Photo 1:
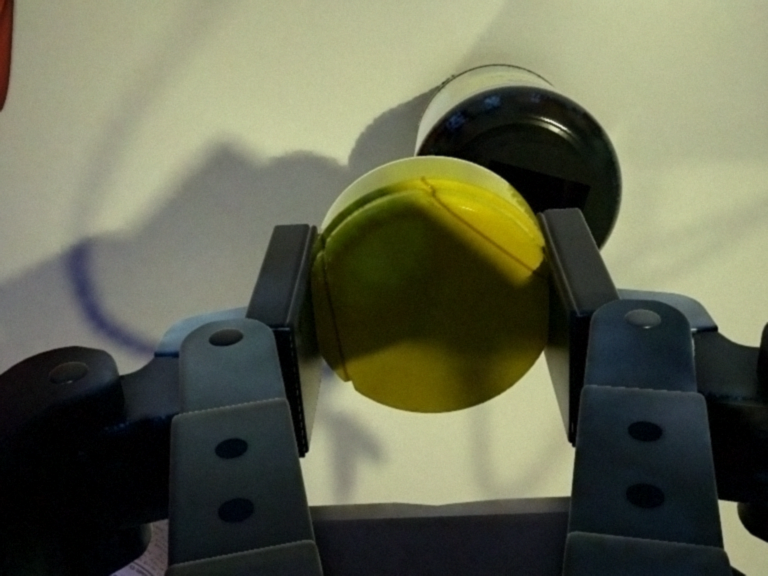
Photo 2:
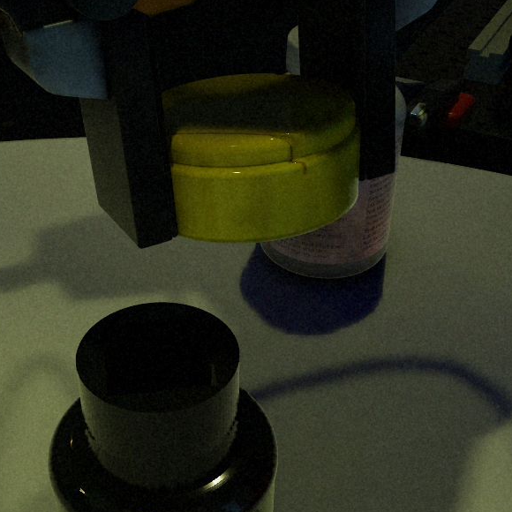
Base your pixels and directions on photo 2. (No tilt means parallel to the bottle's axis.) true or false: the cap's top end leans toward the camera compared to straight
false
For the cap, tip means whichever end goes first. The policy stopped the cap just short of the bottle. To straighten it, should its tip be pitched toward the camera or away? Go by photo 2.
Its tip should be pitched away from the camera.
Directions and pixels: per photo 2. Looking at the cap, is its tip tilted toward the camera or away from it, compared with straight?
toward
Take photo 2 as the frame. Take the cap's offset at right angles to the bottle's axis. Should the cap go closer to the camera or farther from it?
Closer
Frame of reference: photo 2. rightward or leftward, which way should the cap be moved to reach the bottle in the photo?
leftward
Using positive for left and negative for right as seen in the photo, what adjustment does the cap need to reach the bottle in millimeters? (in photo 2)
+17.9 mm
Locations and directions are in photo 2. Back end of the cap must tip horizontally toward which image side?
Right
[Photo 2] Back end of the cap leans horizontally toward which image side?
Left
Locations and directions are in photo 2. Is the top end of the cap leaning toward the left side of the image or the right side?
Left side
